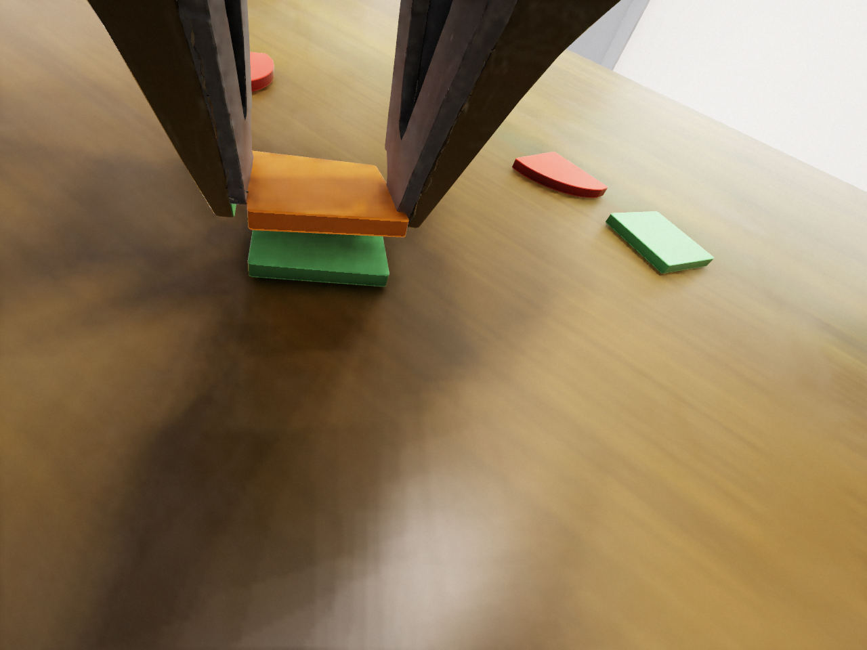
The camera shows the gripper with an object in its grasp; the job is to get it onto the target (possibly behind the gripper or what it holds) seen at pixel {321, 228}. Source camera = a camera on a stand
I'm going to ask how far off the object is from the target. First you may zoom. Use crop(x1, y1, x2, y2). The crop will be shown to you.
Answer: crop(170, 110, 430, 370)
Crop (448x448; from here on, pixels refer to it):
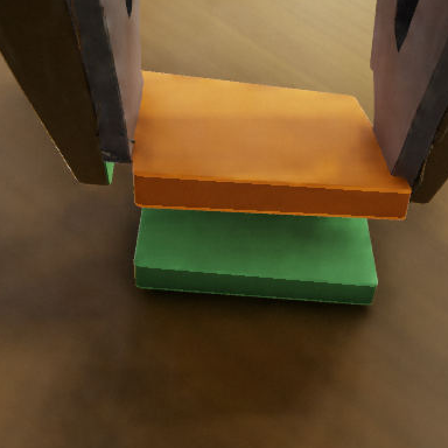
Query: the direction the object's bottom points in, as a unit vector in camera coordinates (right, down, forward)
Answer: [-0.23, 0.76, 0.61]
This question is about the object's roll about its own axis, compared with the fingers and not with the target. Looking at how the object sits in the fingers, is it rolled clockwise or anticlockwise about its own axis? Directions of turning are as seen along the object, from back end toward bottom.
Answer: Anticlockwise
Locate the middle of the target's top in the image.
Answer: [261, 203]
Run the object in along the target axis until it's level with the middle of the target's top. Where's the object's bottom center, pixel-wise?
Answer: [257, 217]
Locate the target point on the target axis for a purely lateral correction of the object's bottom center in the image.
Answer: [267, 143]
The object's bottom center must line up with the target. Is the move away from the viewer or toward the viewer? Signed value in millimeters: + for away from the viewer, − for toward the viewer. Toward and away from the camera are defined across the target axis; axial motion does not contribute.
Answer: 2.7
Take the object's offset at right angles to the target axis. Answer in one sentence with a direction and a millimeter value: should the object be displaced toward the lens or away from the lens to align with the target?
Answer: It should be displaced 2.7 mm away from the lens.
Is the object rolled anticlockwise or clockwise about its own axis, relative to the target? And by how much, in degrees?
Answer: Anticlockwise, 6 deg
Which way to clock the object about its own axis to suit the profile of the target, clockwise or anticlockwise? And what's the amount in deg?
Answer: Clockwise, 6 deg
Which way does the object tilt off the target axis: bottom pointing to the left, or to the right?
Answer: Right
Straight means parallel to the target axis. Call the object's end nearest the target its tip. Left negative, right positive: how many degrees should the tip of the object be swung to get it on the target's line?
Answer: -2°
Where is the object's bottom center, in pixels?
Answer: [262, 157]
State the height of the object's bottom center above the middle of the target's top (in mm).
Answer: 7.8 mm
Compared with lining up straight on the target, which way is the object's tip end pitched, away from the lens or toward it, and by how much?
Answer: Toward the lens, 8°
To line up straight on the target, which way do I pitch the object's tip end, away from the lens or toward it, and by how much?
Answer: Away from the lens, 8°
